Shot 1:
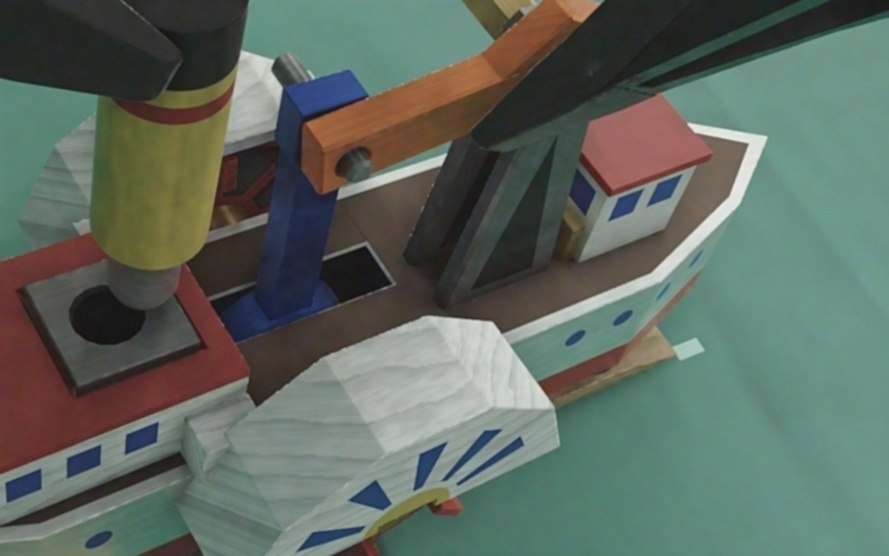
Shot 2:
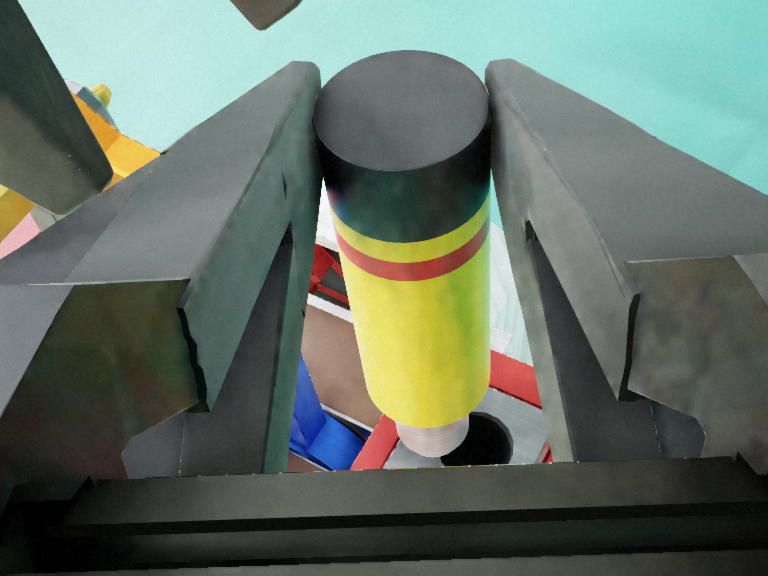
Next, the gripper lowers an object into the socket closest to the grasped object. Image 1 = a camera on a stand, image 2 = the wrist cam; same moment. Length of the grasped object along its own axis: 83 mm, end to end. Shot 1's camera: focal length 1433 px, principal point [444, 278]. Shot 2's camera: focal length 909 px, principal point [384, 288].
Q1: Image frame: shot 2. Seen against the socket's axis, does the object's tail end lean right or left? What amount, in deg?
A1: Right, 1°
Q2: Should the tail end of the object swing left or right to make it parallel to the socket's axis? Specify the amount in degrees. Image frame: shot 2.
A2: Left, 1°
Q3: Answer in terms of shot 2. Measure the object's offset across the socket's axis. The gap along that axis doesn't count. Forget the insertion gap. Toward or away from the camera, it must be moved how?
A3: Toward the camera
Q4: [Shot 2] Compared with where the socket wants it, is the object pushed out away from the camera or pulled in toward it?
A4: Pushed out
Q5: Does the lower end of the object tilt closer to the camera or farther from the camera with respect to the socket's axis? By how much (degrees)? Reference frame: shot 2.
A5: Closer, 3°
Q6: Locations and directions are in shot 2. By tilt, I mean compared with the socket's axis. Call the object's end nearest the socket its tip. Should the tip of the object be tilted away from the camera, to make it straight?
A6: Yes
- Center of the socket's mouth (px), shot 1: [107, 314]
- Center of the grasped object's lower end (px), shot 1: [141, 285]
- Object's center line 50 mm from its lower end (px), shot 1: [162, 121]
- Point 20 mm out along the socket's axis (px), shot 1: [110, 251]
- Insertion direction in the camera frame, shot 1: [-0.21, 0.60, 0.77]
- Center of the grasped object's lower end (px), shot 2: [433, 430]
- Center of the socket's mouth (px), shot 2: [475, 445]
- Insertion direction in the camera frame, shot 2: [0.11, 0.56, 0.82]
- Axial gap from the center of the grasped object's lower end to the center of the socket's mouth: 2.8 mm
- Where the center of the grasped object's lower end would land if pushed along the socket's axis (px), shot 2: [434, 436]
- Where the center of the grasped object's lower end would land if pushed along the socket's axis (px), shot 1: [141, 294]
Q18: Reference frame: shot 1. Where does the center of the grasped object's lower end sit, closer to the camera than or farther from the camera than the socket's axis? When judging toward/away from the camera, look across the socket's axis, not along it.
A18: Farther
